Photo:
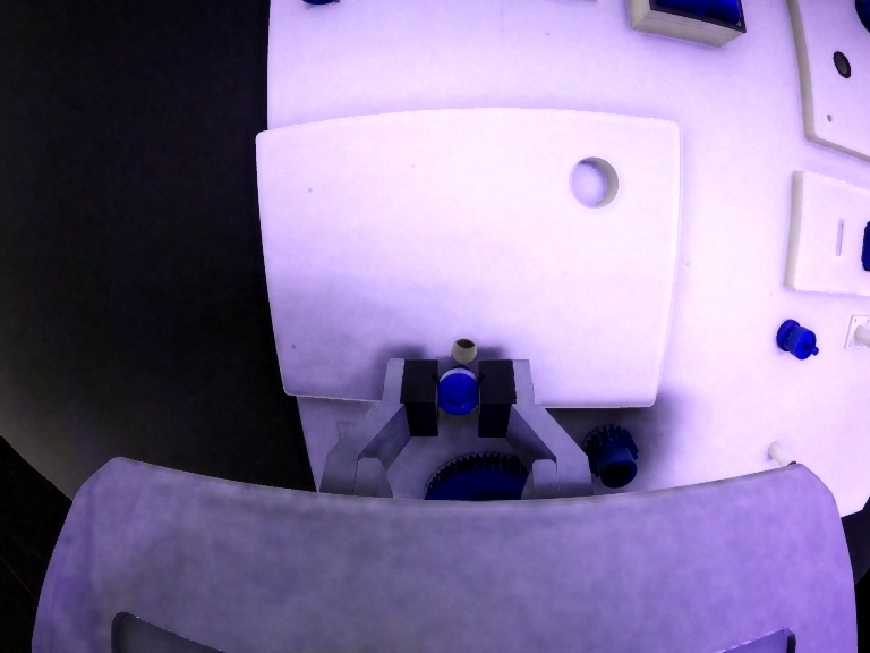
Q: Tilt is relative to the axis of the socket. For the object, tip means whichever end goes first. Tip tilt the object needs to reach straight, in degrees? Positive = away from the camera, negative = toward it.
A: -15°
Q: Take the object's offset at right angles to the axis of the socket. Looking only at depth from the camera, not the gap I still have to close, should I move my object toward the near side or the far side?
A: Toward the near side.
